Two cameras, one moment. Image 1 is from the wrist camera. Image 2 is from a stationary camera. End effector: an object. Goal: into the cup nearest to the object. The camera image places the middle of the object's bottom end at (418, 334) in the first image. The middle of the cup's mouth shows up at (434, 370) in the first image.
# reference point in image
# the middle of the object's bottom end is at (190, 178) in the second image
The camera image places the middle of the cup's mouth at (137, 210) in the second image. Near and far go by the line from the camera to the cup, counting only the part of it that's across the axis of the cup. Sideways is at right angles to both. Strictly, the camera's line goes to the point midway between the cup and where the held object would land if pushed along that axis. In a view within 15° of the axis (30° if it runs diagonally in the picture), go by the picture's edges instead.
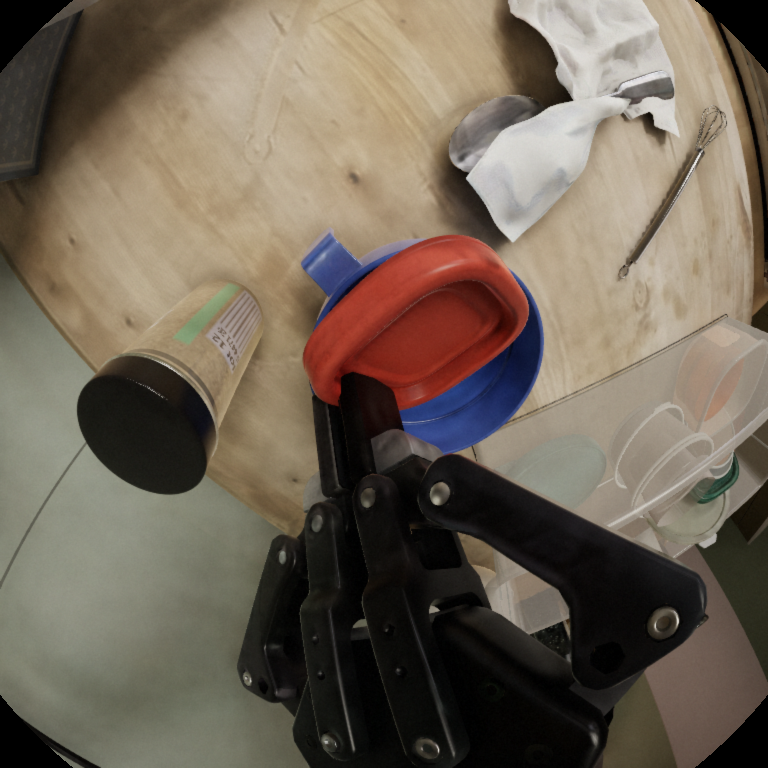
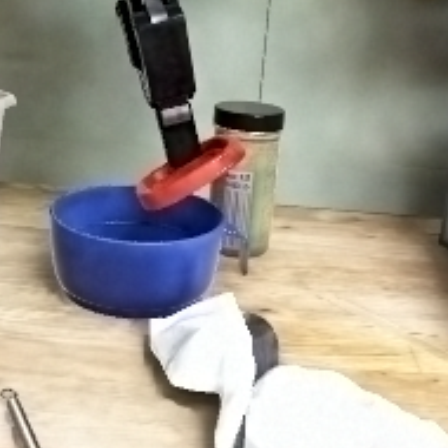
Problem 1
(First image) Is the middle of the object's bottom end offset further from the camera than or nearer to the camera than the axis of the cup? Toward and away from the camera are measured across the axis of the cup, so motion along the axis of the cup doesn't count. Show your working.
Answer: The first image: leading end at (418, 334), cup at (434, 370)
The second image: leading end at (190, 178), cup at (137, 210)
Let g be the gap along the axis, d the offset away from the first image's camera, and s the offset to the right in the first image
s ≈ 0.1 mm
In the first image it looks -12.6 mm out along the axis: 0.55 g + 0.83 d = -12.6
In the second image it looks 20.7 mm out along the axis: 0.94 g + 0.08 d - 0.32 s = 20.7
Solving: g = 24.7 mm, d = -31.6 mm
=> nearer
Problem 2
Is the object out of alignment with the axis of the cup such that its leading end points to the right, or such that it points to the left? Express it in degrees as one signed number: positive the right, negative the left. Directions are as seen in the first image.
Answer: -3
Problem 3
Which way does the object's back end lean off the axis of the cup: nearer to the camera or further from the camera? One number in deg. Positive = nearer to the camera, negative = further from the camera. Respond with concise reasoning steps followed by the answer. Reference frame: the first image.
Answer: Leading end at (418, 334)
10 mm back along its center line: (431, 359)
If it were straight, that would be at (424, 348)
The difference has a component of 15.5 px further from the camera
At about 2.85 px/mm, that's 15.5 / 2.85 = 5.4 mm
Its back end leans asin(5.4 / 10) = 33° that way, so its leading end points nearer to the camera
=> -33
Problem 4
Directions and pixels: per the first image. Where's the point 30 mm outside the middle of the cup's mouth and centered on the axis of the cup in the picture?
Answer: (452, 412)
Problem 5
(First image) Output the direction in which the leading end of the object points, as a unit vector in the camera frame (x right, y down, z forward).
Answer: [-0.37, -0.83, 0.42]
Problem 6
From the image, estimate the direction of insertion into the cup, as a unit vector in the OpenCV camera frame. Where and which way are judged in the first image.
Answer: [-0.10, -0.54, 0.84]
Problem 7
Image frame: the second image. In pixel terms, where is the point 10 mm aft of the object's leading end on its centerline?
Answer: (182, 164)
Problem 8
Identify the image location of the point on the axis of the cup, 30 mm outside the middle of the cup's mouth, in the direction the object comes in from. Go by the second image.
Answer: (139, 163)
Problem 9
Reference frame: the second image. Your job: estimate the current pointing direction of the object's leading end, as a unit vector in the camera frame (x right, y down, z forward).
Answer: [0.51, 0.84, 0.16]
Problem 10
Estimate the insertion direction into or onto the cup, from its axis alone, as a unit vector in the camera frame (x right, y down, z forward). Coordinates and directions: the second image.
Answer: [-0.03, 0.95, 0.30]
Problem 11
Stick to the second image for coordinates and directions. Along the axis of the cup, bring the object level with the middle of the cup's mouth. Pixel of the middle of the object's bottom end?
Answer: (187, 217)
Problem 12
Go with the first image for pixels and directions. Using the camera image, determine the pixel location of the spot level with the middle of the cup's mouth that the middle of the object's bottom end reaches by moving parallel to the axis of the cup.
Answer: (406, 309)
